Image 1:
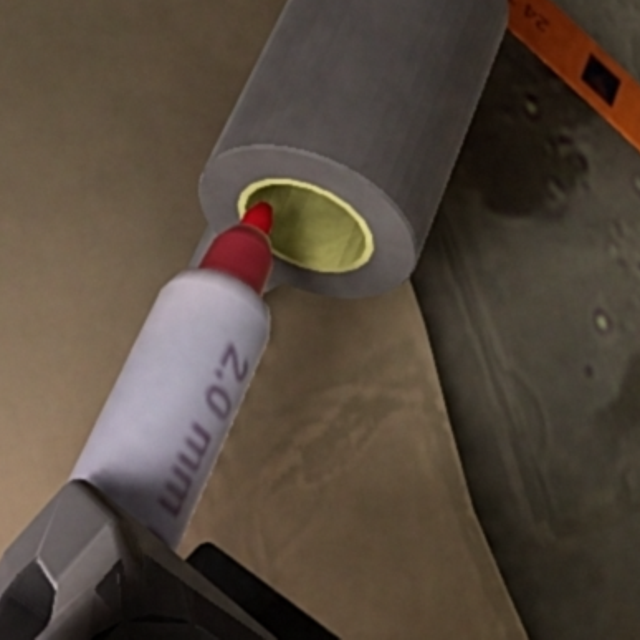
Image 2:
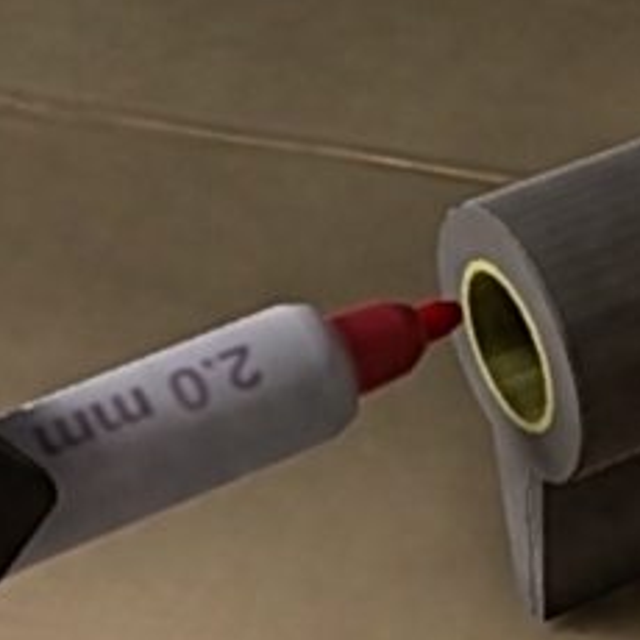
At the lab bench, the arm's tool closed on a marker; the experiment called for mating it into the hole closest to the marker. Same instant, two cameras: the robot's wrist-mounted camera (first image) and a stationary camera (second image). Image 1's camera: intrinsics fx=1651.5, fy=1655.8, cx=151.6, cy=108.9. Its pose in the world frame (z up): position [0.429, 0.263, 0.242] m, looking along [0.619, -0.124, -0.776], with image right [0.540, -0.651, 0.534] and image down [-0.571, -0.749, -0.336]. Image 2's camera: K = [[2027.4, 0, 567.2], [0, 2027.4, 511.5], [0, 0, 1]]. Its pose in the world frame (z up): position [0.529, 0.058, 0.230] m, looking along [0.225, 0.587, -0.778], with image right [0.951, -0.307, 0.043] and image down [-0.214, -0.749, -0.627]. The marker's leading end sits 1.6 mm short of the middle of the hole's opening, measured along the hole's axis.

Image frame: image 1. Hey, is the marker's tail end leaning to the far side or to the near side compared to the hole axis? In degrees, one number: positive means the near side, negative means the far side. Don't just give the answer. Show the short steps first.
If it were straight, the marker would be seen about 56° from end-on
It's seen about 57° from end-on
Its tail end leans 57 - 56 = 1° to the far side, so its leading end points to the near side
So: -1
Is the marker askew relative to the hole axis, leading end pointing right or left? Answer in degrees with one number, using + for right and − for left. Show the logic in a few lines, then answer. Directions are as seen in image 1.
Leading end at (265, 204)
30 mm back along its center line: (185, 378)
If it were straight, that would be at (186, 376)
The difference has a component of 0.1 px right
At about 7.63 px/mm, that's 0.1 / 7.63 = 0.0 mm
Its tail end leans asin(0.0 / 30) = 0° that way
So: 0
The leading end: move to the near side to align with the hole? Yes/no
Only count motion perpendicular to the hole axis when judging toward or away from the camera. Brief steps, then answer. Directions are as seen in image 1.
Image 1: leading end at (265, 204), hole at (304, 226)
Image 2: leading end at (463, 309), hole at (506, 347)
Let g be the gap along the axis, d the offset away from image 1's camera, and s the offset to the right in image 1
s ≈ -6.4 mm
In image 1 it looks -0.6 mm out along the axis: 0.83 g + 0.56 d + 0.01 s = -0.6
In image 2 it looks -5.8 mm across the axis (down is positive): 0.9 d + 0.43 s = -5.8
Solving: g = 1.6 mm, d = -3.4 mm
So: No
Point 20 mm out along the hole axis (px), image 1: (256, 338)
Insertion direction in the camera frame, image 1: [0.39, -0.72, 0.58]
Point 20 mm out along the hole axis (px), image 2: (345, 410)
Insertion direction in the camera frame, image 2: [0.86, -0.37, 0.35]
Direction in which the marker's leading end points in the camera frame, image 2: [0.86, -0.39, 0.34]
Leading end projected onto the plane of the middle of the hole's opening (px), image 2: (475, 304)
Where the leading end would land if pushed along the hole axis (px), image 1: (269, 195)
